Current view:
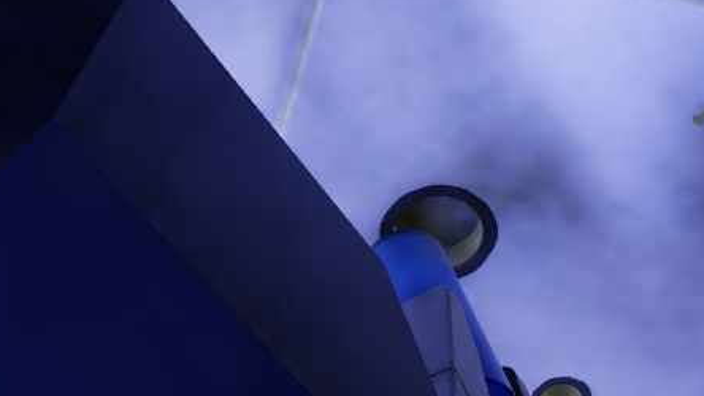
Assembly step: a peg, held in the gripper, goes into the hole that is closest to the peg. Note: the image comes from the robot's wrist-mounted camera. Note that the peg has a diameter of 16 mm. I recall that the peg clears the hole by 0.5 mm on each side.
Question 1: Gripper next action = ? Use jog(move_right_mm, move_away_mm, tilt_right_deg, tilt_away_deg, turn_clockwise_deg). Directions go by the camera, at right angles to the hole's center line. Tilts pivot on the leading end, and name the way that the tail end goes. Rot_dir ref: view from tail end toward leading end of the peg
jog(6.7, -4.5, -10, 6, 0)
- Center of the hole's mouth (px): (438, 235)
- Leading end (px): (403, 265)
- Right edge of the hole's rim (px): (483, 232)
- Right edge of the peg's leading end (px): (445, 259)
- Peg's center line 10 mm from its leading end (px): (414, 291)
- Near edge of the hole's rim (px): (436, 195)
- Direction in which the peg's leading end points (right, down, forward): [-0.18, -0.43, 0.88]
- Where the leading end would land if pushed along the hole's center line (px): (403, 256)
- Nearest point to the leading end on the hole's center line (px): (438, 243)
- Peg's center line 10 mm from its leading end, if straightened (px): (404, 297)
